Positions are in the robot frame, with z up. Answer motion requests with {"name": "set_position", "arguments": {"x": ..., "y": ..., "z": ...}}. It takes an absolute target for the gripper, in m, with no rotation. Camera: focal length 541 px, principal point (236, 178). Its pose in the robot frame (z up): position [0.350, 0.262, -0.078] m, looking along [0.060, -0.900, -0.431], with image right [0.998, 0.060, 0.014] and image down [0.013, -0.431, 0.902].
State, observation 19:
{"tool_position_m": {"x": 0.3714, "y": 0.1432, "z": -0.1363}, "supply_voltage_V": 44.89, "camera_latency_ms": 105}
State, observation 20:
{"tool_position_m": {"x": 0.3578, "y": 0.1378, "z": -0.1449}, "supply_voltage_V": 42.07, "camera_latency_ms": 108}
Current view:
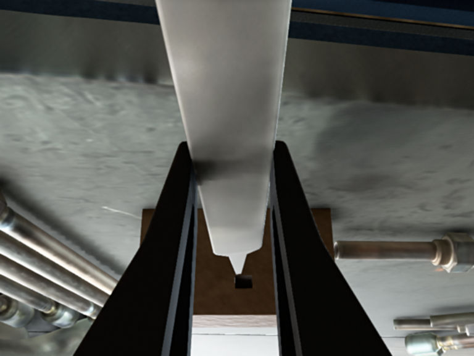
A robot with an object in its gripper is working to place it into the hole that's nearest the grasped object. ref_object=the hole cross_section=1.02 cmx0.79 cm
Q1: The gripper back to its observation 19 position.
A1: {"name": "set_position", "arguments": {"x": 0.3714, "y": 0.1432, "z": -0.1363}}

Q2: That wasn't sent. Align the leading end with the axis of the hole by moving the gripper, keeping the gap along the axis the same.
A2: {"name": "set_position", "arguments": {"x": 0.3611, "y": 0.1380, "z": -0.1497}}

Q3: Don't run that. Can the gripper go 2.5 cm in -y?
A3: {"name": "set_position", "arguments": {"x": 0.3578, "y": 0.1128, "z": -0.1449}}
